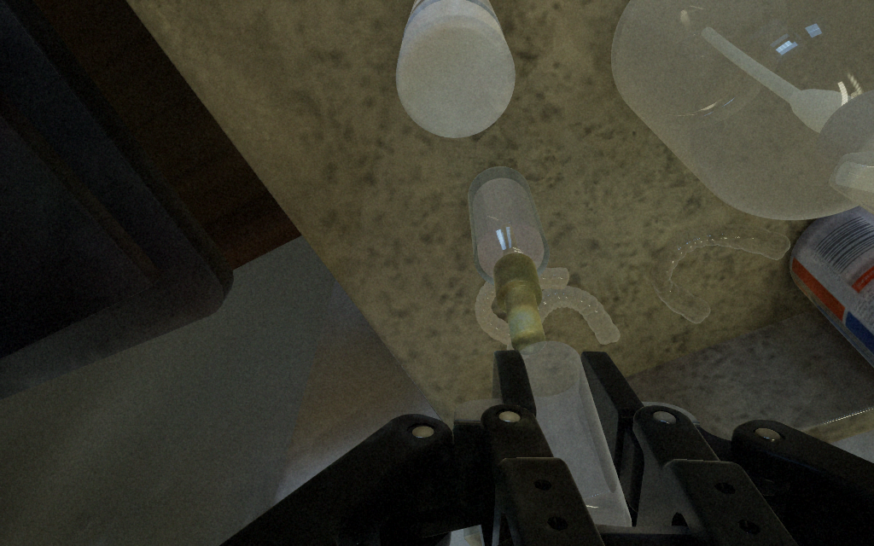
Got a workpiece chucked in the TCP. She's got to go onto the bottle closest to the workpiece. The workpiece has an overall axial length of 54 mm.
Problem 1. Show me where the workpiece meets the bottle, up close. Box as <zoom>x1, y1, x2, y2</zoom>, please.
<zoom>320, 206, 660, 546</zoom>
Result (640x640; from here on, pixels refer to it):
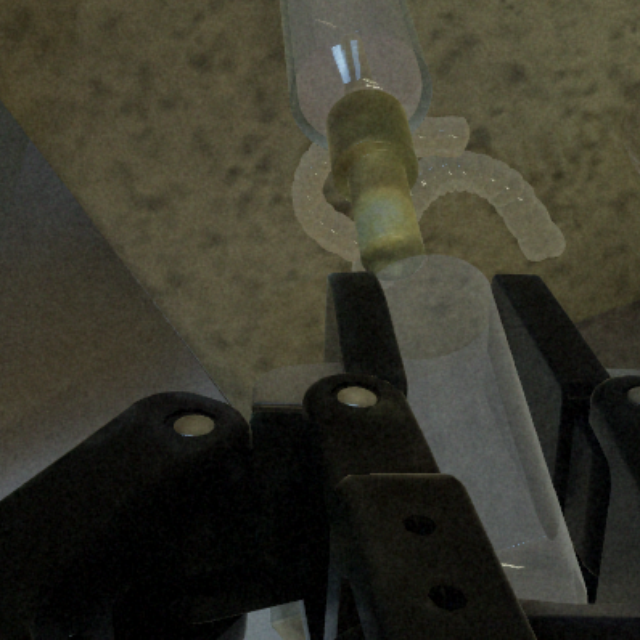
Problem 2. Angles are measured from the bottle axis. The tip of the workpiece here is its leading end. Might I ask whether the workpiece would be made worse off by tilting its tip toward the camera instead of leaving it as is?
No
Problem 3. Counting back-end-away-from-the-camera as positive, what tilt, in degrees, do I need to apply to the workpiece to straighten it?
2 degrees
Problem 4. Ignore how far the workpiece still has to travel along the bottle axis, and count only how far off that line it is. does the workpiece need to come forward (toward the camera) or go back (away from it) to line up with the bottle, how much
back, 15.4 mm
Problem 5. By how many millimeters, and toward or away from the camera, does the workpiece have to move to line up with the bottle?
15.4 mm away from the camera.
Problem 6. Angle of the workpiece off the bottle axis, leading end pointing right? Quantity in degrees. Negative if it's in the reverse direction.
-1
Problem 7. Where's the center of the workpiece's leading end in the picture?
(425, 308)
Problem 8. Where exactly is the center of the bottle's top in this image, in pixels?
(393, 259)
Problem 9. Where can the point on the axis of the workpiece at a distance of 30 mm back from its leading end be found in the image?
(460, 454)
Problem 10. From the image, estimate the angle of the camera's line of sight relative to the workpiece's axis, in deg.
40°
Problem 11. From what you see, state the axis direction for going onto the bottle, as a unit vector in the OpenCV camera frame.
[0.01, -0.53, 0.85]
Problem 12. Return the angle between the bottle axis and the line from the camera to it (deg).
40°
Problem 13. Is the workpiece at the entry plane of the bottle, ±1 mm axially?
No
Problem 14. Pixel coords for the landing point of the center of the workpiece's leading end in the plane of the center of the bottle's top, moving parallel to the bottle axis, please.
(399, 191)
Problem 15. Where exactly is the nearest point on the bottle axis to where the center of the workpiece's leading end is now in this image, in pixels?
(417, 381)
